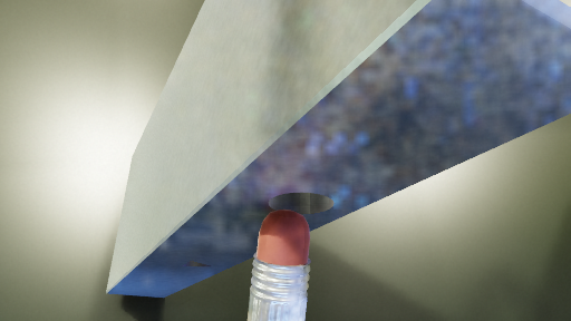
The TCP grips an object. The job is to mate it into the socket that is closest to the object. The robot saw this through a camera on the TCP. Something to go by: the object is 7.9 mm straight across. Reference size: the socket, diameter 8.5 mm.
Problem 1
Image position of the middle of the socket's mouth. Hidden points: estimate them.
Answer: [301, 204]
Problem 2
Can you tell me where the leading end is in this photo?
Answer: [287, 210]
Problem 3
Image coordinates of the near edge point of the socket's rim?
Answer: [301, 192]
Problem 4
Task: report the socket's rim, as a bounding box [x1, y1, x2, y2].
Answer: [268, 192, 334, 214]
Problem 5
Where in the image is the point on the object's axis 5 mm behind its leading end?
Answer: [283, 248]
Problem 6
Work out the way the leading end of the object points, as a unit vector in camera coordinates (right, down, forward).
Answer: [0.10, -0.99, -0.03]
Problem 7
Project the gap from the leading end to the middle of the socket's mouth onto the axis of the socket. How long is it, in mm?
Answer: 1 mm
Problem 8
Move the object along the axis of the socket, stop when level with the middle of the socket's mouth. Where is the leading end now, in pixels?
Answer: [287, 205]
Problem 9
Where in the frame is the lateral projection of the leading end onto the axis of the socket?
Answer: [301, 209]
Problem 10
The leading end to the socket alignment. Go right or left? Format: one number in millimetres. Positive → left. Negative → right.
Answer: -2
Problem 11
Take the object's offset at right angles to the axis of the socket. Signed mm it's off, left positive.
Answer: 2 mm
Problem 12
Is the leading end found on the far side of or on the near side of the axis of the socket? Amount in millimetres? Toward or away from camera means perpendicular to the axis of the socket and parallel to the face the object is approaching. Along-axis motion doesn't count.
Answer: Far side, 1 mm
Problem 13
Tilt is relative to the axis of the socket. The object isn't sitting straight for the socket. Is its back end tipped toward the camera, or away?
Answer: Away
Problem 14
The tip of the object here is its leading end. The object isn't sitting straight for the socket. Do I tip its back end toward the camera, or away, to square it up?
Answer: Toward
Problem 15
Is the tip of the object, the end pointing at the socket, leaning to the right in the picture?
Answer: Yes
